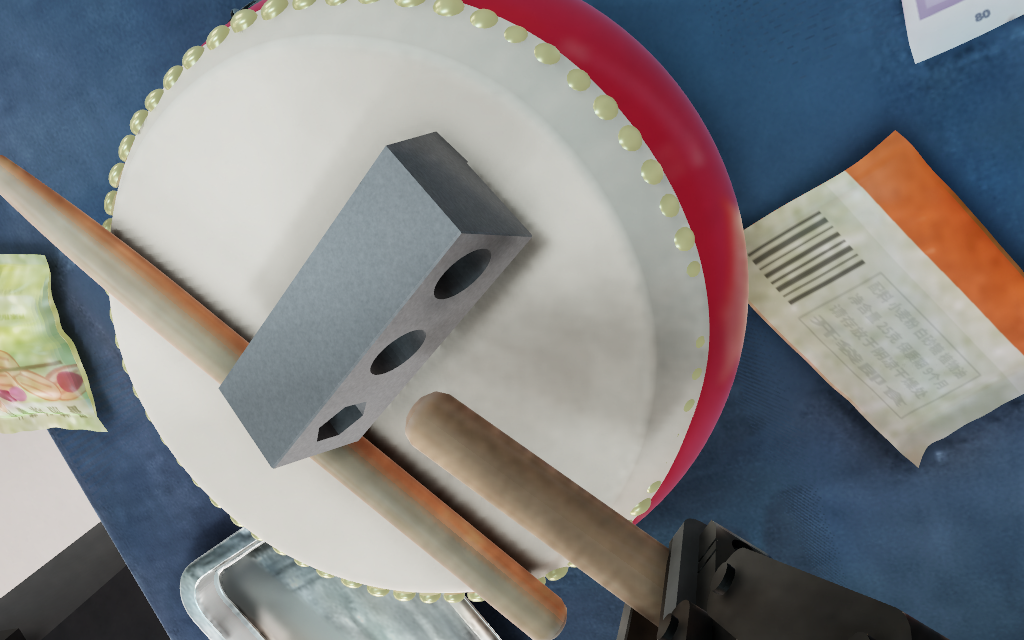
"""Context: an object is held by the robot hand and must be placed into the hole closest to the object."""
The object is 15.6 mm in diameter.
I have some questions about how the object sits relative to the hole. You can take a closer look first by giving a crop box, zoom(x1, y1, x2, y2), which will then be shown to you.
zoom(190, 190, 580, 580)
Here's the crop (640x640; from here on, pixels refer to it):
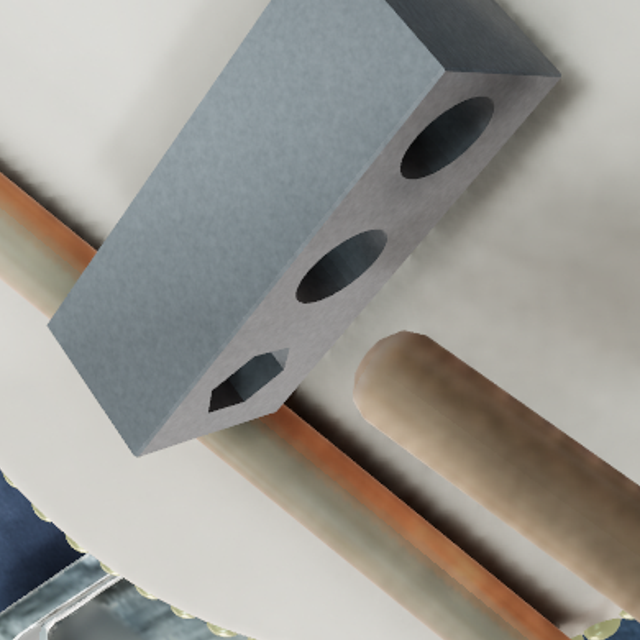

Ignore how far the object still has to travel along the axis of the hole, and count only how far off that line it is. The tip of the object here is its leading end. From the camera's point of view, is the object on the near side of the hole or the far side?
The near side.

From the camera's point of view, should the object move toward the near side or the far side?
Toward the far side.

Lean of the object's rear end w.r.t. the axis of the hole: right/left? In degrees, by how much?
Right, 16 deg

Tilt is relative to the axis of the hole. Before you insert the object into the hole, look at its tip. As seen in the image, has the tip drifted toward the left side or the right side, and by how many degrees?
The left side, 16 degrees
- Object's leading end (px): x=370, y=359
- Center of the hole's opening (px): x=342, y=266
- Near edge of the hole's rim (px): x=330, y=250
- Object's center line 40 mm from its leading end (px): x=586, y=514
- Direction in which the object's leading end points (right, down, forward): [-0.81, -0.53, 0.23]

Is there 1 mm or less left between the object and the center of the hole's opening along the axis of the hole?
No
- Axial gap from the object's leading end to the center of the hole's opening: 15.7 mm
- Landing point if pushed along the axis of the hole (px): x=312, y=282
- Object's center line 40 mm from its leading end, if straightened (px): x=534, y=572
